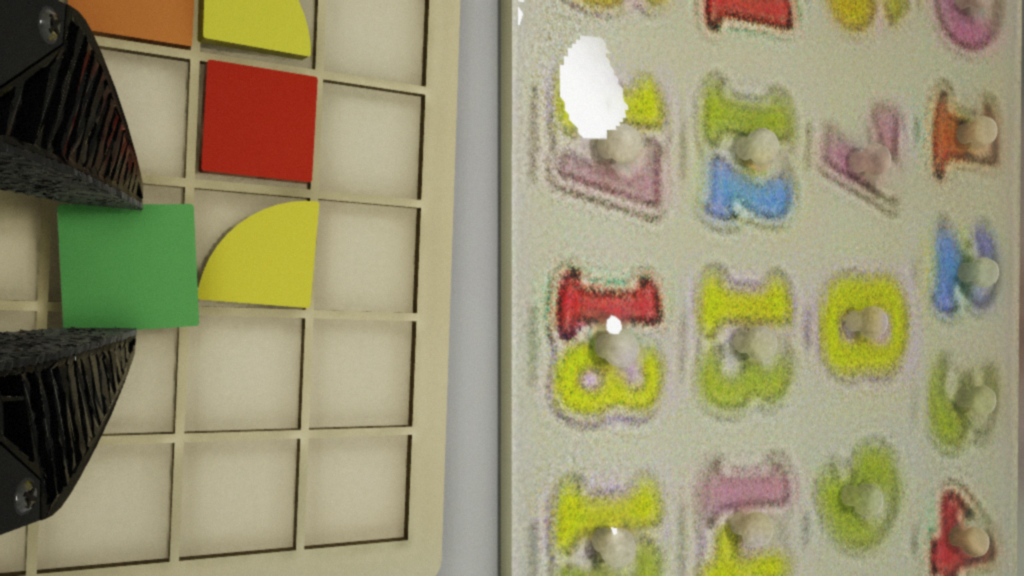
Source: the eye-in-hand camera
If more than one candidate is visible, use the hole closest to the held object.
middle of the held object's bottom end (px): (128, 267)
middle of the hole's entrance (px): (118, 242)
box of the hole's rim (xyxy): [46, 174, 186, 306]
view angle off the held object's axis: 5°
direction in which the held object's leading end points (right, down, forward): [-0.47, -0.01, 0.88]
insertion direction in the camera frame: [-0.46, -0.01, 0.89]
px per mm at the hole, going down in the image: 4.4

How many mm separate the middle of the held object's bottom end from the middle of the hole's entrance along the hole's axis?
Can't tell exactly from nearly end-on: about 5 to 29 mm. A side view would help.
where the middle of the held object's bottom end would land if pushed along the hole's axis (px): (123, 267)

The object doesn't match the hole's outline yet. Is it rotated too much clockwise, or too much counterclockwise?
It's rotated too much counterclockwise.

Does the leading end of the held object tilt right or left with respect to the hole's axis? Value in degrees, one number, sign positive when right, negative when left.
-1

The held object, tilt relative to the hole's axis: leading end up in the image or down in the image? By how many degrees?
0°

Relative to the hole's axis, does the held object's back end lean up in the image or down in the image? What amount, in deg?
0°

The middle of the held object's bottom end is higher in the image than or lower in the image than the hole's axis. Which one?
lower

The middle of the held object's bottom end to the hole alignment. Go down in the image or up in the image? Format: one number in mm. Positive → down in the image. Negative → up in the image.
-5.8

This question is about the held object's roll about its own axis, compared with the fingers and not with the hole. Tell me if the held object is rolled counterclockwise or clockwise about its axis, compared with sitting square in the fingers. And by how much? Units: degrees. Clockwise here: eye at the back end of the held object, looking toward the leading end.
5° counterclockwise
